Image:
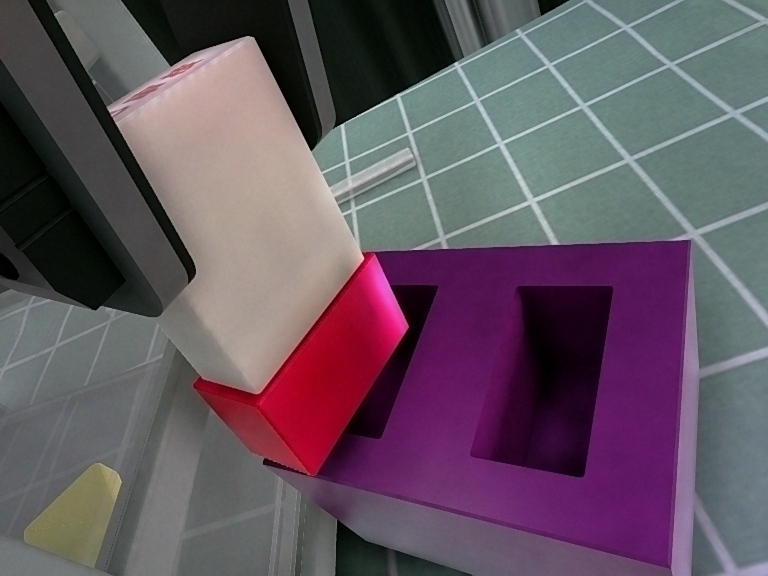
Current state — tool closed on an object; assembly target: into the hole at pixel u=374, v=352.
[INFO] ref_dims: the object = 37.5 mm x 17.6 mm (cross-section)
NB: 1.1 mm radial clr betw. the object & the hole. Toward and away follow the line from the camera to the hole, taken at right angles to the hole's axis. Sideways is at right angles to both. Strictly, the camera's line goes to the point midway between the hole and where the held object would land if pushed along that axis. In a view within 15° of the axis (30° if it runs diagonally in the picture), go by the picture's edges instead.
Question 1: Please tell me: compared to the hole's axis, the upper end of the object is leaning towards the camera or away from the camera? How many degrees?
Away, 4°
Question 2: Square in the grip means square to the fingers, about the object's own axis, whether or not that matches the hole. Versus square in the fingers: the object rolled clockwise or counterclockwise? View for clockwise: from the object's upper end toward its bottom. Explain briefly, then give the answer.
Across its bottom, its midline runs from [280, 465] to [378, 322]
Square in the fingers, that would run from [288, 467] to [371, 321]
So it's rolled about 6° clockwise
Answer: Clockwise
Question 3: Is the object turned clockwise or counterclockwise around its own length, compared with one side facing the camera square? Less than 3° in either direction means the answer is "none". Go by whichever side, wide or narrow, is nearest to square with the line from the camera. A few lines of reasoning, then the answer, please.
Across its bottom, its midline runs from [280, 465] to [378, 322]
Square to the camera, that would run from [254, 439] to [408, 336]
So it's rolled about 32° counterclockwise
Answer: Counterclockwise
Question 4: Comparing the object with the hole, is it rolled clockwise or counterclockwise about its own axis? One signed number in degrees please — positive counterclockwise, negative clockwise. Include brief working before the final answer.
Across its bottom, its midline runs from [280, 465] to [378, 322]
Matched to the hole, that would run from [287, 467] to [372, 321]
So it's rolled about 5° clockwise
Answer: -5
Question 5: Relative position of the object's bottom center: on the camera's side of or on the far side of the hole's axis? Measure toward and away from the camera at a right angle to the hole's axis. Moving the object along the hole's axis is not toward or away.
Camera's side
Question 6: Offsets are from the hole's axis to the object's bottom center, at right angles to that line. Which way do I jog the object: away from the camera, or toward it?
away
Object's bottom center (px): [334, 386]
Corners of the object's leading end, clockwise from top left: [348, 318], [410, 326], [315, 478], [249, 453]
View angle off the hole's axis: 44°
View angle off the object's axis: 48°
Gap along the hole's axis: 7.9 mm
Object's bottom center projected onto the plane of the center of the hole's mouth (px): [351, 405]
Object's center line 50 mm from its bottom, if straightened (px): [169, 210]
